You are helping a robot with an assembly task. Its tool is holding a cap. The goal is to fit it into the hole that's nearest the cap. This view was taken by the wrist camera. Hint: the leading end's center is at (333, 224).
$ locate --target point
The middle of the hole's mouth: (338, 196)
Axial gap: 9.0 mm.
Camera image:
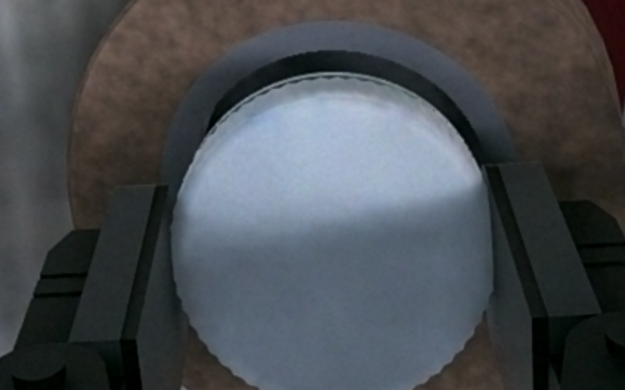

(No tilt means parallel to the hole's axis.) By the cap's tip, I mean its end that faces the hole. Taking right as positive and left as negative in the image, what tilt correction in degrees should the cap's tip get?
5°
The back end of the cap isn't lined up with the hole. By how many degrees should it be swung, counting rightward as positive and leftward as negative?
-5°
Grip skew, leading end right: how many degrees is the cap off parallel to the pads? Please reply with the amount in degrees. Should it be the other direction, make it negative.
0
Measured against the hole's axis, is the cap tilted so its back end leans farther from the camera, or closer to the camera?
Closer
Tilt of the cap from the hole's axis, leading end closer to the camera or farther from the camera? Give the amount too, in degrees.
11 deg farther
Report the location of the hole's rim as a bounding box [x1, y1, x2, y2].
[190, 50, 491, 335]
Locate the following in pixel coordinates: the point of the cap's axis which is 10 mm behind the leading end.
(334, 246)
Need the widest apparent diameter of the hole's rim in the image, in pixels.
306
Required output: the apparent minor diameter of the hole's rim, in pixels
280
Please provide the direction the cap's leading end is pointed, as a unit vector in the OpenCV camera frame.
[0.05, -0.12, 0.99]
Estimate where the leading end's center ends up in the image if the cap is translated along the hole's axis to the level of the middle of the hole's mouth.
(342, 196)
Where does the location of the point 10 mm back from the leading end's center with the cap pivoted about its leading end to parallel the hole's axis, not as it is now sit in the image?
(322, 258)
